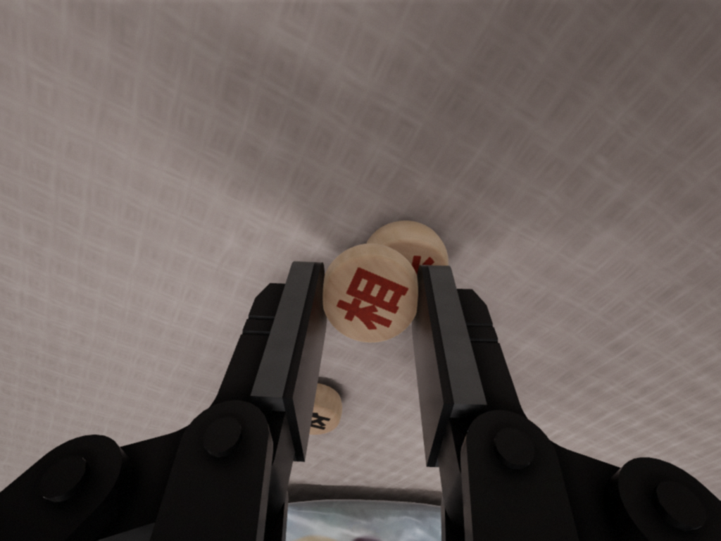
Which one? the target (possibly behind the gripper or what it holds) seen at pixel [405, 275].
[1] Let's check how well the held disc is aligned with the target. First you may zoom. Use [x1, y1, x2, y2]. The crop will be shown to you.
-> [300, 180, 530, 410]
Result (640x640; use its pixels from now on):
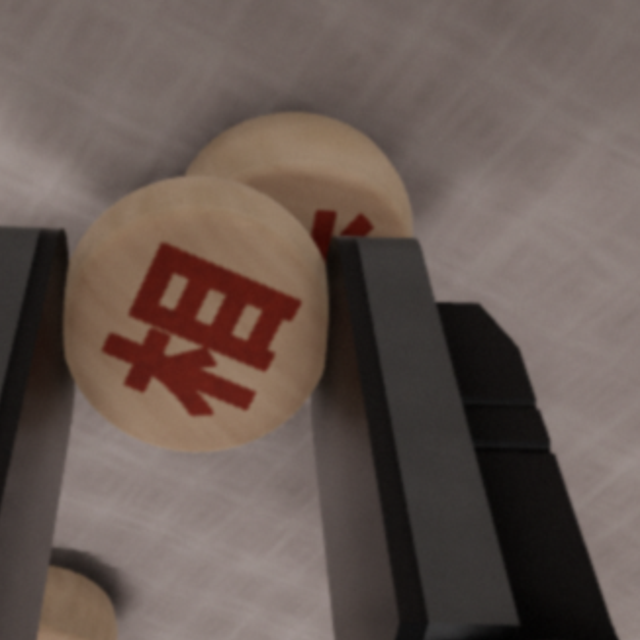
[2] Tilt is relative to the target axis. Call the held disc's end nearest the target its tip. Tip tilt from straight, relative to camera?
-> 18° away from the camera.
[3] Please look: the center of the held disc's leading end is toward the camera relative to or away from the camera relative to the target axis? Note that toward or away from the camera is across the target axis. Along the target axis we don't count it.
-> toward
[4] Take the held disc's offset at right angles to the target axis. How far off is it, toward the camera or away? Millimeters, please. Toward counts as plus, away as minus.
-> +1 mm
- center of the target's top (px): x=293, y=265
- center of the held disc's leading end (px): x=196, y=291
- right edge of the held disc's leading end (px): x=320, y=283
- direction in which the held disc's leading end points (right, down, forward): [0.03, -0.34, 0.94]
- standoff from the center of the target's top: 5 mm
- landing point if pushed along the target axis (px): x=196, y=260
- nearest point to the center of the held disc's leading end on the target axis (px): x=296, y=296
